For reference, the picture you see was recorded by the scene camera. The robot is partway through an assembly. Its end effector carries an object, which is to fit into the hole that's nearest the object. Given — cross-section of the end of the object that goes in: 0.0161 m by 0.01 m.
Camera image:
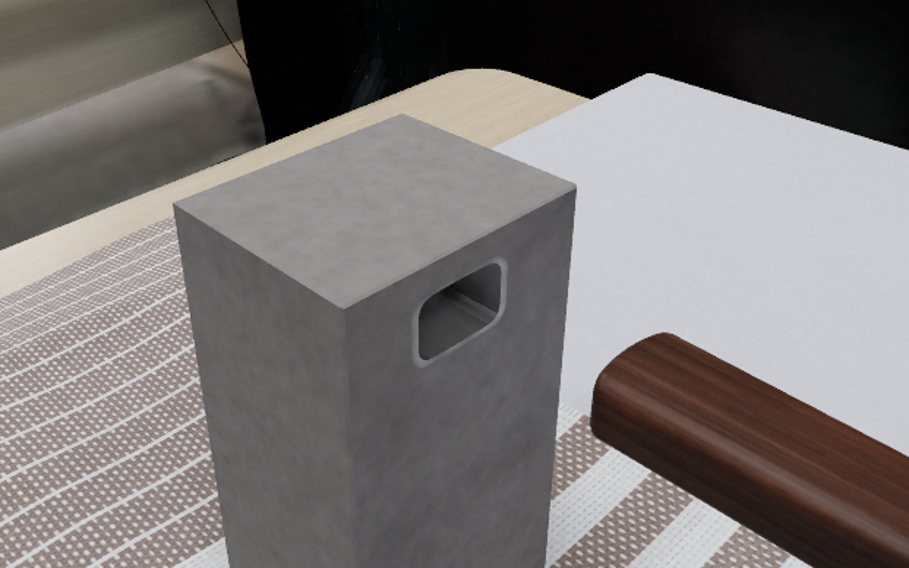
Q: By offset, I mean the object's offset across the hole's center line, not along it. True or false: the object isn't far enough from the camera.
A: True

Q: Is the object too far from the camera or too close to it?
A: Too close to the camera, by 3.2 mm.

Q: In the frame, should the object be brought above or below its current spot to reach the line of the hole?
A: Below
